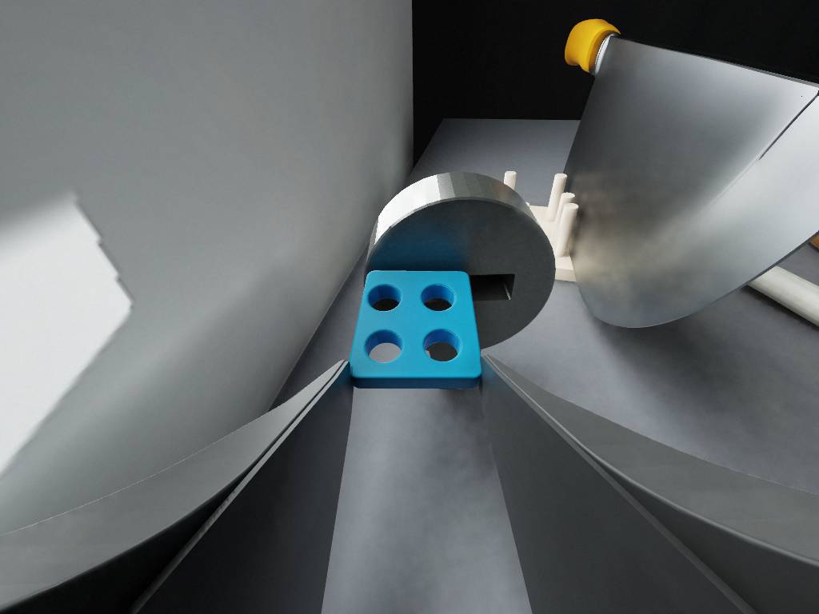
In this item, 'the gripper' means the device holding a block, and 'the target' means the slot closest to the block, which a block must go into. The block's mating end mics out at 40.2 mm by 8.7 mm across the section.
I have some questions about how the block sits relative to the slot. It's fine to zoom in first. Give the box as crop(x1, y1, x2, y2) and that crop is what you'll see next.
crop(220, 130, 610, 520)
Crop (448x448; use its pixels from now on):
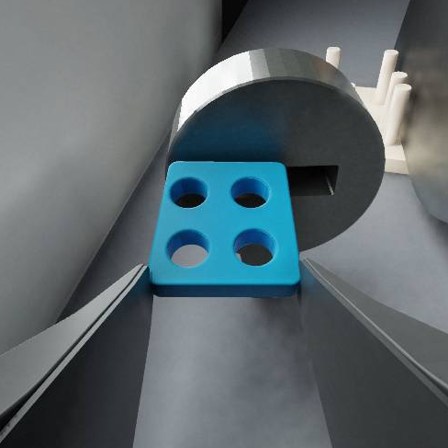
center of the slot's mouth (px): [273, 182]
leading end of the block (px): [226, 168]
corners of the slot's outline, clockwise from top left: [210, 169], [339, 164], [333, 194], [212, 199]
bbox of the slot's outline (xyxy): [210, 164, 339, 199]
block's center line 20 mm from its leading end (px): [226, 217]
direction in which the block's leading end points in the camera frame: [0.02, -0.81, 0.59]
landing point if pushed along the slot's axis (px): [226, 164]
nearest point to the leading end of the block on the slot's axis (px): [274, 187]
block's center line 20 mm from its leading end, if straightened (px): [227, 206]

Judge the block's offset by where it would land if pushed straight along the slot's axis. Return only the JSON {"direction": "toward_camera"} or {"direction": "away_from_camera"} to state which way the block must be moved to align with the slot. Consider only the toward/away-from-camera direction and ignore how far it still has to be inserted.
{"direction": "away_from_camera"}

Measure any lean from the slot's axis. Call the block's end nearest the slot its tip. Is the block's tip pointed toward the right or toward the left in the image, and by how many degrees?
Toward the right, 3°

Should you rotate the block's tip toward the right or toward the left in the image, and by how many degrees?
Toward the left, 3°

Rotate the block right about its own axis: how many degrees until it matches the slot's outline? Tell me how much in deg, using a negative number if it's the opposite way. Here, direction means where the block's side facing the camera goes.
-1

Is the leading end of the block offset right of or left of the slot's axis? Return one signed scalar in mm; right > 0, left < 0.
-16.0

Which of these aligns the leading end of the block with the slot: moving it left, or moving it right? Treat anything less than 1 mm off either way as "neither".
right

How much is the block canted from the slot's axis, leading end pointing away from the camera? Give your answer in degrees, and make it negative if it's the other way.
-14

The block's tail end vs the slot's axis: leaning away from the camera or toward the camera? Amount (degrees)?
away, 14°
